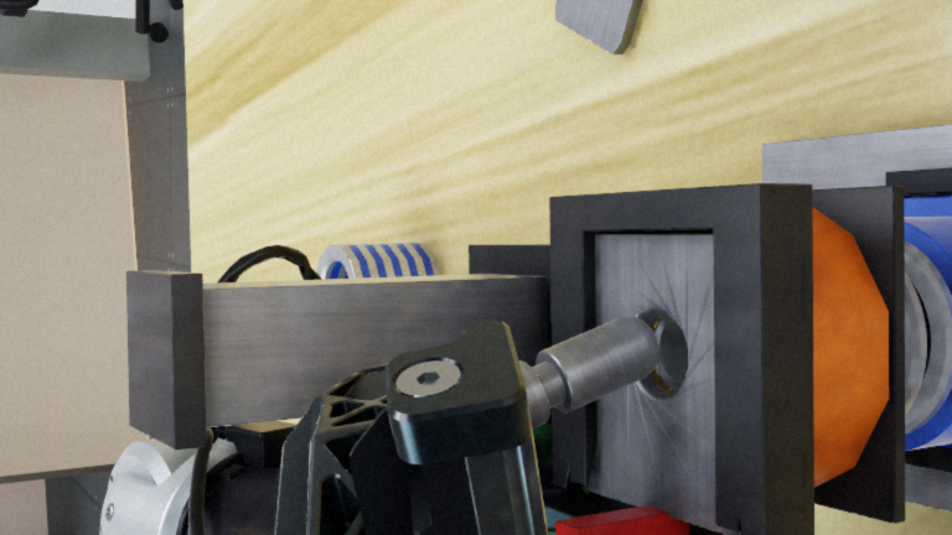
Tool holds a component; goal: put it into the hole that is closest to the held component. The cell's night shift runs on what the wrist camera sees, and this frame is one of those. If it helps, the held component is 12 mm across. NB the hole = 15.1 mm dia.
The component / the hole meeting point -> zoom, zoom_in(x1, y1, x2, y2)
zoom_in(500, 230, 730, 460)
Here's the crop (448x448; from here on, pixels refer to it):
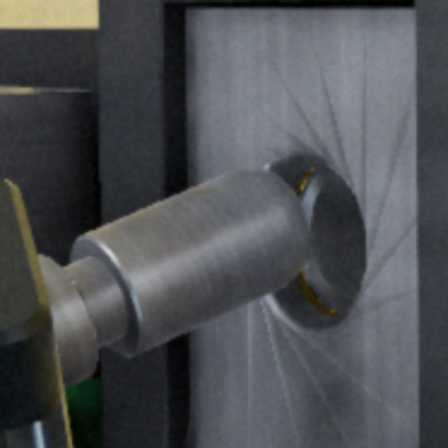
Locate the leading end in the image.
(281, 218)
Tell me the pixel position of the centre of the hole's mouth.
(305, 241)
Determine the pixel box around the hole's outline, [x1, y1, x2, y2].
[251, 156, 361, 328]
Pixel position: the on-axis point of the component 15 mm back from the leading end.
(151, 276)
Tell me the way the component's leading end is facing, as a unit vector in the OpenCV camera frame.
[0.86, -0.33, 0.39]
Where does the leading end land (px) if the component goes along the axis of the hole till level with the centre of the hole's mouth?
(299, 217)
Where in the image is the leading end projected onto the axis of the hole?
(286, 243)
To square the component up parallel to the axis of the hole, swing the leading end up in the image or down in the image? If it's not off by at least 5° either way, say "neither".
down
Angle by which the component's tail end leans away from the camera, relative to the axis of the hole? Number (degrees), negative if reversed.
9
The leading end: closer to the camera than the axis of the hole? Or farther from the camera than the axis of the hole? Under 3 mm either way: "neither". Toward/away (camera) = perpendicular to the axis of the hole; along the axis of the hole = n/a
neither
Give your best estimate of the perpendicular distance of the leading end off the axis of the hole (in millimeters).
2.4
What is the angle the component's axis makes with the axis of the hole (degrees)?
19
